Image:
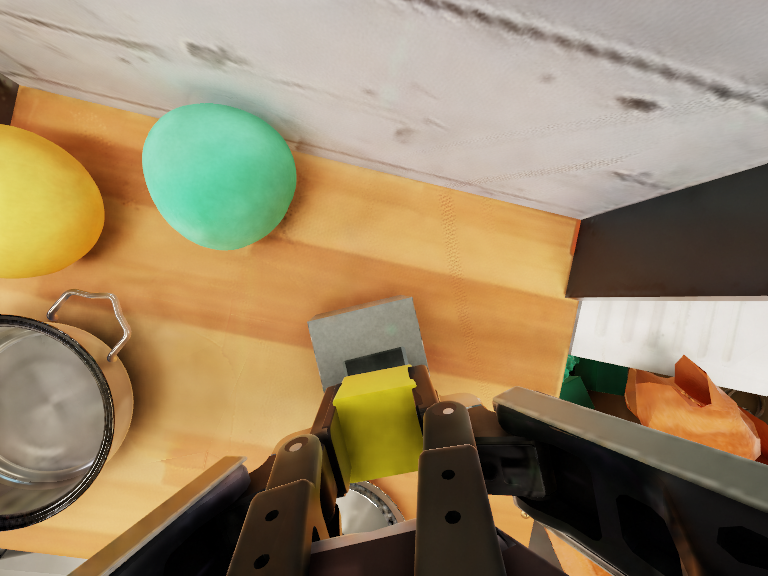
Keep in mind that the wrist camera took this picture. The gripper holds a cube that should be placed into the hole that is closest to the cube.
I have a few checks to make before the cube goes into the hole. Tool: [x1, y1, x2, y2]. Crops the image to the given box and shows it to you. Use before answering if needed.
[330, 320, 490, 480]
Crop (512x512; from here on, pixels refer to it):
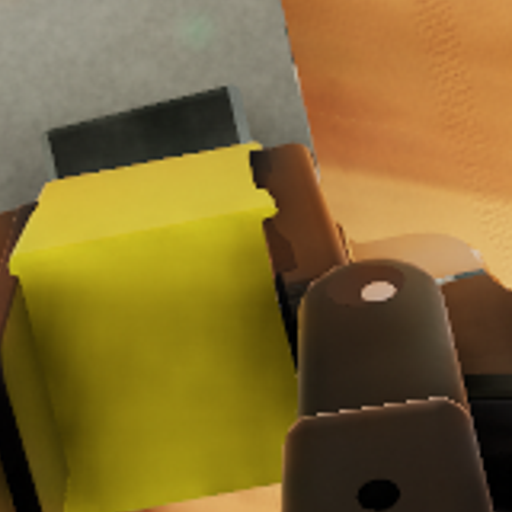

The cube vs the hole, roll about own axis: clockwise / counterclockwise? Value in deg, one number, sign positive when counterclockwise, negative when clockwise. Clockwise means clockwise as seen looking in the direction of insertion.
-2

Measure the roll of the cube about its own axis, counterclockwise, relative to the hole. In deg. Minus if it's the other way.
-2

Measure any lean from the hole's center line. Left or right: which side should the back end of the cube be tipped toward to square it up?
Right

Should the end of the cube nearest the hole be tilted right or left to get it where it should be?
left

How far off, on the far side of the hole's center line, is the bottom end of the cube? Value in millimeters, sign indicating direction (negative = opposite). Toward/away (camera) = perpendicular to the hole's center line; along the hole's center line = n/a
2.6

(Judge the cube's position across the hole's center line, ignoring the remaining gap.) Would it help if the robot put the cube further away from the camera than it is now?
No

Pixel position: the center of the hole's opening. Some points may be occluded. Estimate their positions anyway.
(161, 206)

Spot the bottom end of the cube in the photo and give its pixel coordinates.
(173, 267)

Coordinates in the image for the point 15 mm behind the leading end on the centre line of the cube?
(171, 314)

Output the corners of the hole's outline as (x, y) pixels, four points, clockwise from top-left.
(37, 132), (238, 82), (283, 279), (84, 332)

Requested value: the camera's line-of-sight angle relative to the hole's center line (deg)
17

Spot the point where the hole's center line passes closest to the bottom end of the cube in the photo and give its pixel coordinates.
(173, 247)

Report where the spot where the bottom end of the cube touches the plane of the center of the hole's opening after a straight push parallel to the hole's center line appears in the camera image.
(161, 225)
